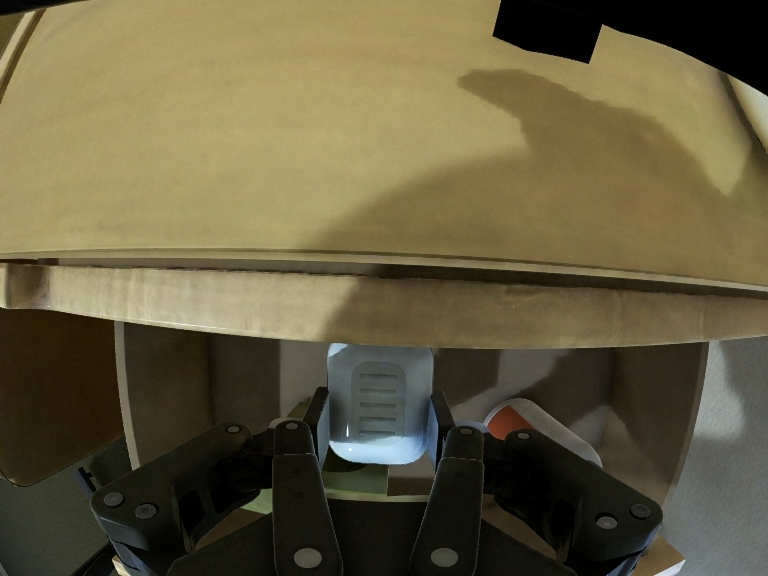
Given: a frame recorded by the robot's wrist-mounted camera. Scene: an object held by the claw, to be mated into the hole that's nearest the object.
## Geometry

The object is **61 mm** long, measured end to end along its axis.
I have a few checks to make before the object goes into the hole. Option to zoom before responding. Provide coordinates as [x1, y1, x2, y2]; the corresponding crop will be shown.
[200, 156, 620, 576]
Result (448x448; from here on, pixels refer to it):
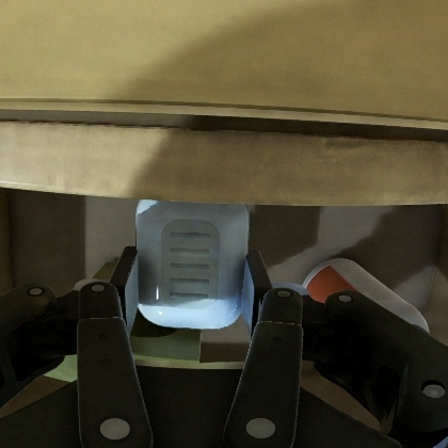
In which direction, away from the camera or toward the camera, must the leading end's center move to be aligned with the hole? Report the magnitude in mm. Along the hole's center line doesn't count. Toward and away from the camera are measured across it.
9 mm away
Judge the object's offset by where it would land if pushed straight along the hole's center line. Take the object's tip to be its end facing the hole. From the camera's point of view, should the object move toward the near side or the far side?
Toward the far side.
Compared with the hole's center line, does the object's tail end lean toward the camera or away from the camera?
Away
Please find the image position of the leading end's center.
[189, 326]
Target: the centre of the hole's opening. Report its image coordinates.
[126, 321]
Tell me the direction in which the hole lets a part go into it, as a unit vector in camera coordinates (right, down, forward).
[-0.05, 1.00, -0.01]
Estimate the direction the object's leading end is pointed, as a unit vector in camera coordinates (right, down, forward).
[-0.03, 1.00, -0.08]
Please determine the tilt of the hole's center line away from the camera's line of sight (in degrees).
61.1
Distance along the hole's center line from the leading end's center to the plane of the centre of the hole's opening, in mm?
4 mm
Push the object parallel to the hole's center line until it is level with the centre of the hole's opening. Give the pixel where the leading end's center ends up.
[189, 334]
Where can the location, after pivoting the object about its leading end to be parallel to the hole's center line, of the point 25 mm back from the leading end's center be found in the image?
[192, 273]
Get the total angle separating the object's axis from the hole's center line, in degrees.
4.2
